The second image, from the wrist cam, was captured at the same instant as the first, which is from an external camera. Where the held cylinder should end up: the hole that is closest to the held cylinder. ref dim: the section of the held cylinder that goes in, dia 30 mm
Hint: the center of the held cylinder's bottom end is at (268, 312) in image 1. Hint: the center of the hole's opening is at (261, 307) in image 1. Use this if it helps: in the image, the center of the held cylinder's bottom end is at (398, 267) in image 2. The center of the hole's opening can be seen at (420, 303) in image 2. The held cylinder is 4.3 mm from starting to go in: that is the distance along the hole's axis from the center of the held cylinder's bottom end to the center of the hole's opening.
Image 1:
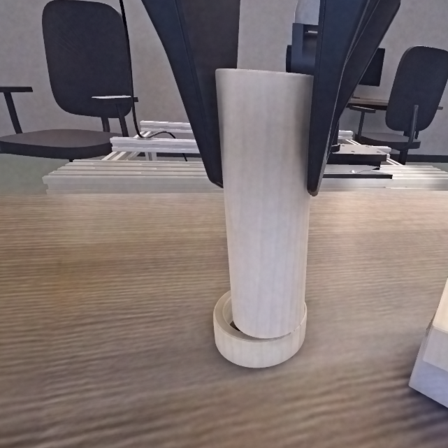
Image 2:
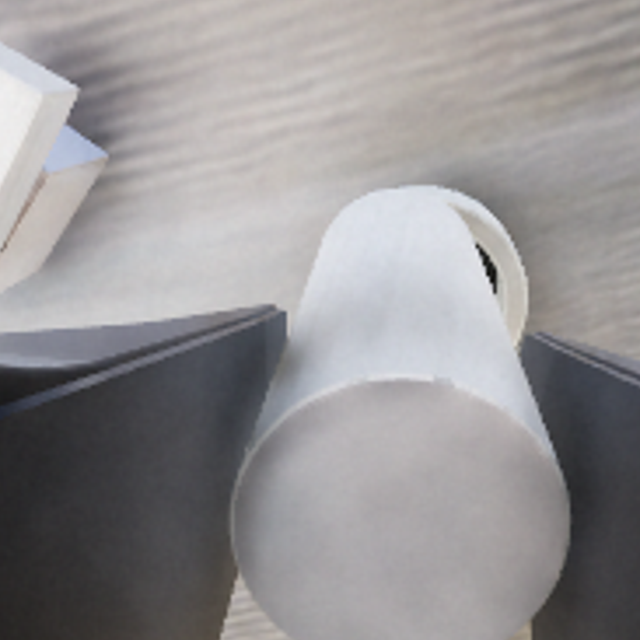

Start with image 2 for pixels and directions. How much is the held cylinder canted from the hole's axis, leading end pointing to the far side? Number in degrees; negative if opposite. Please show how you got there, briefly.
Leading end at (398, 267)
50 mm back along its center line: (397, 364)
If it were straight, that would be at (391, 360)
The difference has a component of 3.3 px to the far side
At about 7.08 px/mm, that's 3.3 / 7.08 = 0.5 mm
Its back end leans asin(0.5 / 50) = 1° that way, so its leading end points to the near side
Answer: -1
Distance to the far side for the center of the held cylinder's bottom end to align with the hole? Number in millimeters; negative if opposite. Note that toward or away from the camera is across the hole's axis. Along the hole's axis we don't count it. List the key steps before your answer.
Image 2: leading end at (398, 267), hole at (420, 303)
Image 1: leading end at (268, 312), hole at (261, 307)
Let g be the gap along the axis, d the offset away from image 2's camera, and s the offset to the right in image 2
s ≈ -4.4 mm
In image 2 it looks -7.0 mm out along the axis: 0.29 g + 0.96 d + 0.04 s = -7.0
In image 1 it looks -2.4 mm out along the axis: 0.77 g + 0.63 d + 0.09 s = -2.4
Solving: g = 4.3 mm, d = -8.4 mm
Answer: 8.4
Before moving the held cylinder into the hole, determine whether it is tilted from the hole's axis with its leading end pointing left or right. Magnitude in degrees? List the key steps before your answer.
Leading end at (398, 267)
50 mm back along its center line: (397, 364)
If it were straight, that would be at (391, 360)
The difference has a component of 6.9 px right
At about 7.53 px/mm, that's 6.9 / 7.53 = 0.9 mm
Its back end leans asin(0.9 / 50) = 1° that way, so its leading end points left
Answer: left, 1°
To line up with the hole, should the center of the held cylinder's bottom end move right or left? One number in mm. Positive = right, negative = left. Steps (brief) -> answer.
Leading end at (398, 267), hole at (420, 303)
Gap along the axis ≈ 4.3 mm
Pushed straight in, it lands at (398, 261)
Its miss has a component of 22.6 px left
Scale that way ≈ 5.14 px/mm
Offset = 22.6 / 5.14 = 4.4 mm
Answer: 4.4
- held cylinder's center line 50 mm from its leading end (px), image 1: (268, 202)
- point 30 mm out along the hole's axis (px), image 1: (261, 250)
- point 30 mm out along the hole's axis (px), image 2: (421, 357)
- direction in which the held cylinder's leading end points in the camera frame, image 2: [0.00, -0.27, 0.96]
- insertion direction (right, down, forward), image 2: [0.02, -0.26, 0.96]
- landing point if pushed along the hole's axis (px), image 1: (268, 320)
